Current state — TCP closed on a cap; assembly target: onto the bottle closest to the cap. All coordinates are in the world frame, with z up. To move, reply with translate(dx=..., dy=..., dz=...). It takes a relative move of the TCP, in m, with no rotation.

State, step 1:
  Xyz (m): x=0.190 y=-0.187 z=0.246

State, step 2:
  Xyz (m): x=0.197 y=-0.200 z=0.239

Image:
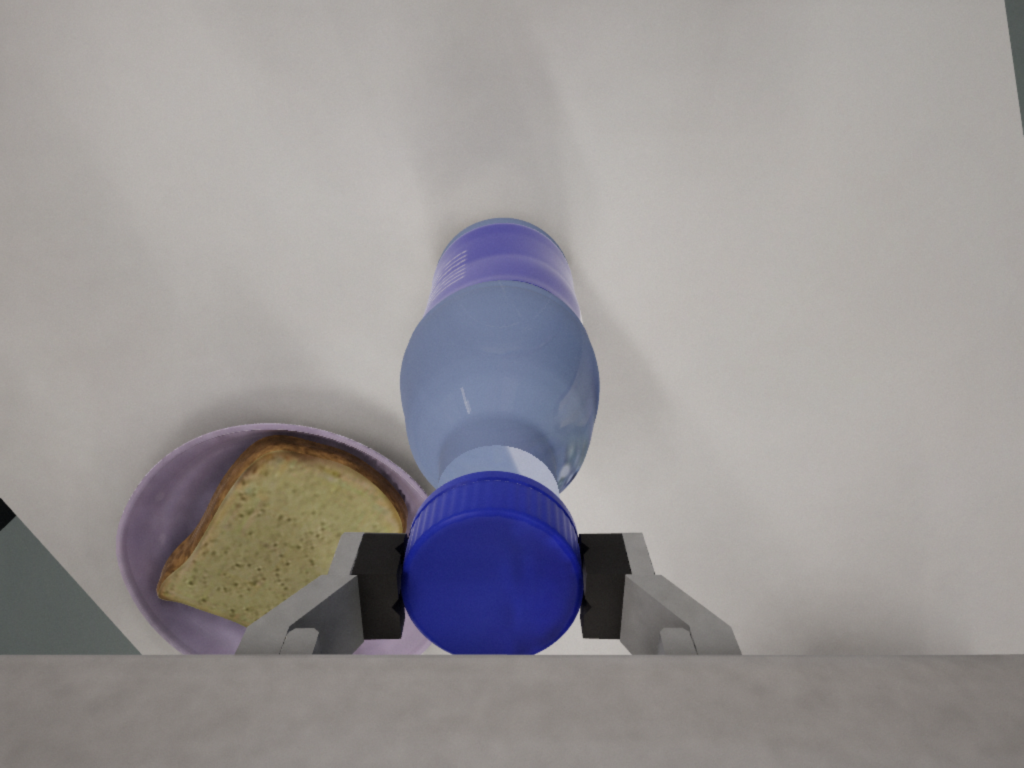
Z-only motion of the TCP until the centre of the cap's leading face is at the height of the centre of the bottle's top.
translate(dx=0.000, dy=0.000, dz=-0.030)
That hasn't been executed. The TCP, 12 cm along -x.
translate(dx=-0.120, dy=0.000, dz=0.000)
